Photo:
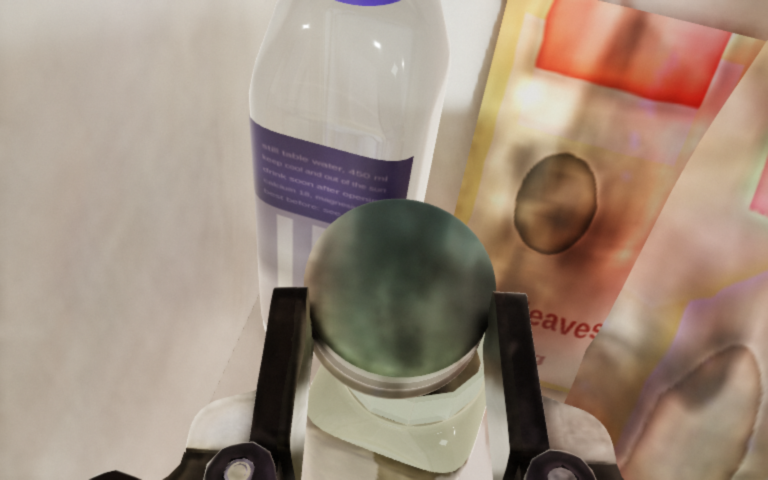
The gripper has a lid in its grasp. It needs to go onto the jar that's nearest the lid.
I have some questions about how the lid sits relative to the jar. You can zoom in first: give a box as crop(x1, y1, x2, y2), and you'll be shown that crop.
crop(200, 110, 570, 480)
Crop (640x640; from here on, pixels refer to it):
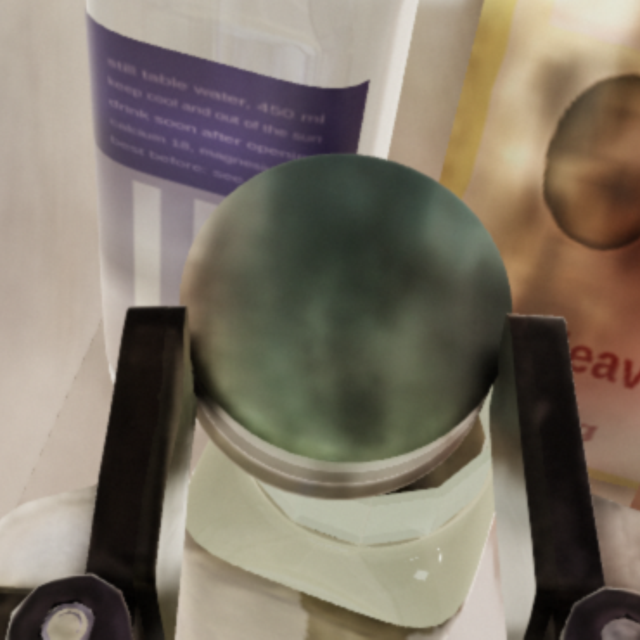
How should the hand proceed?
Tilt the lid's top 11.2 degrees away from the camera, pivoting on its lower end. Shift the lid 6.7 mm right and 0.8 mm toward the camera. Then guide it straight on.
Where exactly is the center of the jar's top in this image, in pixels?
[376, 381]
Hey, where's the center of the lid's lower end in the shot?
[336, 343]
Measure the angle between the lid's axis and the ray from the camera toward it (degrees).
22.8 degrees
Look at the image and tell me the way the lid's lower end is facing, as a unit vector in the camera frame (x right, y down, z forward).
[-0.06, 0.47, 0.88]
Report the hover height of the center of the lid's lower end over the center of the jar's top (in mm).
6.4 mm
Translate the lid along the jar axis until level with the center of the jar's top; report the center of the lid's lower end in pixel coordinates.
[331, 367]
